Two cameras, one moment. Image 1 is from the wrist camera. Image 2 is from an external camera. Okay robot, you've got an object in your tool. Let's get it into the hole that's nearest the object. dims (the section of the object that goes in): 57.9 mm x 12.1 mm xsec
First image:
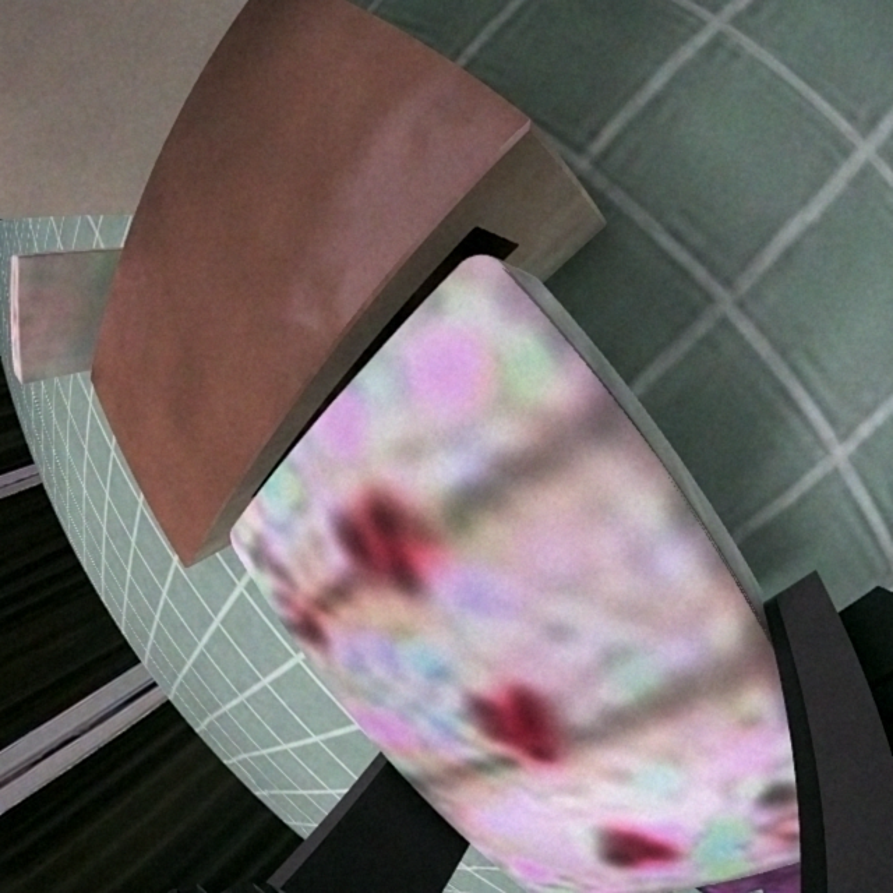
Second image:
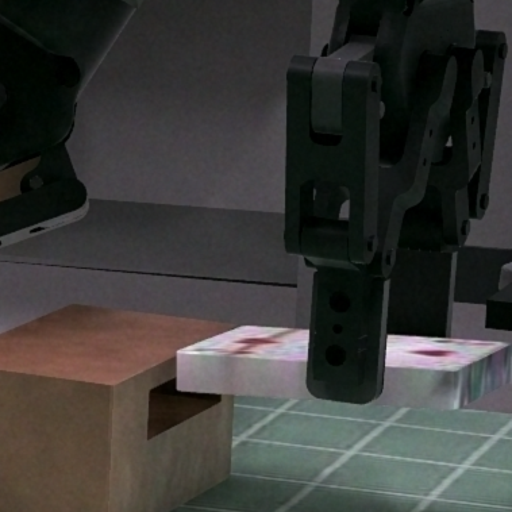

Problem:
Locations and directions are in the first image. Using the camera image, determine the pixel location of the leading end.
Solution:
[339, 421]

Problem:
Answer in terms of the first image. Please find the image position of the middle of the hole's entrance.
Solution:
[362, 385]

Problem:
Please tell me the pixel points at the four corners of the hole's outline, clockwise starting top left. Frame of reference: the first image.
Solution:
[475, 225], [520, 244], [307, 472], [250, 498]

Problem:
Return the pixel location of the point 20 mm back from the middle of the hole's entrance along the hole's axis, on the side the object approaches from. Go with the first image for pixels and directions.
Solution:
[441, 488]

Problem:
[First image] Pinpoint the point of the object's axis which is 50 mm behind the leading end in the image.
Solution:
[566, 729]

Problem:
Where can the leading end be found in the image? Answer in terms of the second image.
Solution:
[207, 357]

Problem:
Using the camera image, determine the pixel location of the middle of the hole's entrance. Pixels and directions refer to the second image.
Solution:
[186, 396]

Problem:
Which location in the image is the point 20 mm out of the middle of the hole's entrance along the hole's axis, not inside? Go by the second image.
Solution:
[246, 404]

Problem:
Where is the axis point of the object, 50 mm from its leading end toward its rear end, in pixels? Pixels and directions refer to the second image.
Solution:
[361, 367]

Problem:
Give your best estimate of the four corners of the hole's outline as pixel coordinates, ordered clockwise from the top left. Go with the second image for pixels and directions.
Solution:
[149, 390], [223, 353], [221, 402], [146, 440]

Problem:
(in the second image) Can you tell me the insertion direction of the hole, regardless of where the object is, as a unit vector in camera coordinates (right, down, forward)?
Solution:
[-0.91, -0.11, 0.41]

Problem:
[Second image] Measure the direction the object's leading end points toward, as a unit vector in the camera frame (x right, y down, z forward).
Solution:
[-0.91, -0.06, 0.41]

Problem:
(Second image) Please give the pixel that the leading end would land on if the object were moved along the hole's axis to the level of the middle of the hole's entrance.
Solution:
[191, 355]

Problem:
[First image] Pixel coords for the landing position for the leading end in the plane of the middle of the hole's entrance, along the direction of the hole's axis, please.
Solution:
[315, 387]

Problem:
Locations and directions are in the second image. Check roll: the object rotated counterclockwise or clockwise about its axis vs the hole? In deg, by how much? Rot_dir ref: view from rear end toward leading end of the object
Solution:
clockwise, 2 degrees

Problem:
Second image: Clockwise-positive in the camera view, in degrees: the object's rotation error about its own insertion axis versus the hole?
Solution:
2°

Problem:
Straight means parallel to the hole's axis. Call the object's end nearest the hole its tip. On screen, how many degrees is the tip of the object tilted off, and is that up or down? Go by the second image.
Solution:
3°, down

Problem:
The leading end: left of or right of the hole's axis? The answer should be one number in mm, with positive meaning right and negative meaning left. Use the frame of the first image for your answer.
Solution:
-5.6
